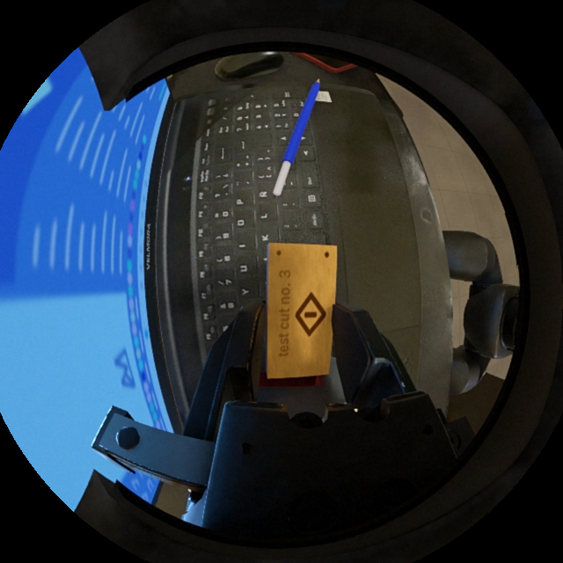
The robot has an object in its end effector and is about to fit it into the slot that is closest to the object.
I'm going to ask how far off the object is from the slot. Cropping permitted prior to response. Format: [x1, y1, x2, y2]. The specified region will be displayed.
[210, 220, 430, 440]
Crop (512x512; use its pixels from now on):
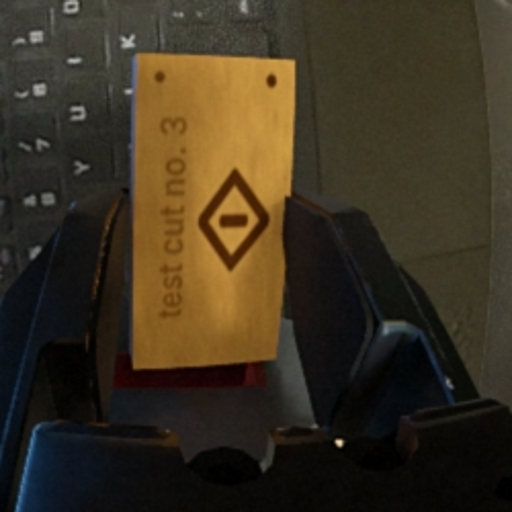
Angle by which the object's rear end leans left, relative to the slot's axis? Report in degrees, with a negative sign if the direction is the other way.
1
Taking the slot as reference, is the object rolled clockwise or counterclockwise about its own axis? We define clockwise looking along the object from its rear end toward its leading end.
counterclockwise
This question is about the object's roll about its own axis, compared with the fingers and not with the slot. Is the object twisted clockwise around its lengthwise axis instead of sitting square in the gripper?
no
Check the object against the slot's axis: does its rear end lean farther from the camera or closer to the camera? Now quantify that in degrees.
15° farther
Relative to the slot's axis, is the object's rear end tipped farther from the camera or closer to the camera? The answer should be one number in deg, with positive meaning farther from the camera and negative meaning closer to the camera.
15
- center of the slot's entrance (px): (180, 370)
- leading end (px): (202, 356)
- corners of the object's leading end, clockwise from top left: (129, 351), (263, 341), (275, 358), (133, 370)
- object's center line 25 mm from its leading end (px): (207, 257)
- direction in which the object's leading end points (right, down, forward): [-0.02, 1.00, 0.10]
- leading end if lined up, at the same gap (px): (181, 353)
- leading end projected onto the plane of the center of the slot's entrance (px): (201, 373)
